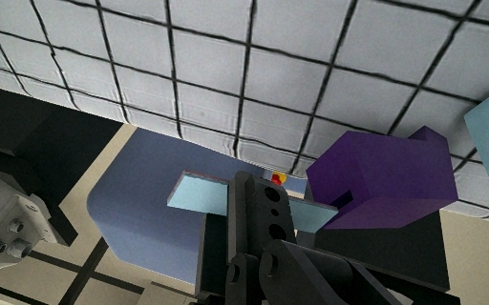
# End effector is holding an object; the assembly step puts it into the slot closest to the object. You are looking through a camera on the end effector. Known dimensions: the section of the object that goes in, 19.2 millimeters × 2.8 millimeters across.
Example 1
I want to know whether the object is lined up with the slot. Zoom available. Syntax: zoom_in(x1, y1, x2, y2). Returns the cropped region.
zoom_in(120, 75, 350, 305)
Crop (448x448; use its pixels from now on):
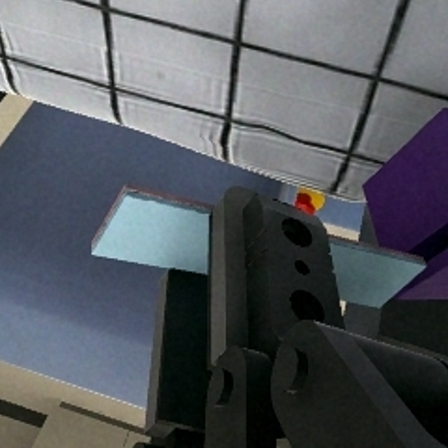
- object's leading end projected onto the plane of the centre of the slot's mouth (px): (417, 283)
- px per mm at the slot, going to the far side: 2.6
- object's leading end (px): (400, 283)
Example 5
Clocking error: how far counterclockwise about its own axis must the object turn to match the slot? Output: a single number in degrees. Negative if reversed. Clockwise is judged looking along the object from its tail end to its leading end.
-12
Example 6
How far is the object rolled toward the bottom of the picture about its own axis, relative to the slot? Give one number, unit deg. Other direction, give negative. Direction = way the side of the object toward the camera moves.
-12
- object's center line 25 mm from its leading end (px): (319, 265)
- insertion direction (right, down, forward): [0.92, 0.08, 0.38]
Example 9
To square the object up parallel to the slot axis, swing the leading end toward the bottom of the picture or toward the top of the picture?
up
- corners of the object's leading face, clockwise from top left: (375, 299), (423, 256), (427, 266), (378, 308)
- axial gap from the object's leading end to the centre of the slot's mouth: 5.3 mm
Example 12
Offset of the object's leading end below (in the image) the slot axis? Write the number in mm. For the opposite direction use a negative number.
+8.0
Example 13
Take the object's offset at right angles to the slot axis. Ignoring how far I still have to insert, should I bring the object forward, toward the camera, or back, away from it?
I should bring it forward.
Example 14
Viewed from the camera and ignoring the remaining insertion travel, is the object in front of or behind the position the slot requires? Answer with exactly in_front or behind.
behind
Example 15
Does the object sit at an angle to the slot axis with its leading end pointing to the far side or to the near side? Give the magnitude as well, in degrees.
5° to the far side
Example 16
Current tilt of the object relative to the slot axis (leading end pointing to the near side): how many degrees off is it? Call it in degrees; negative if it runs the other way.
-5
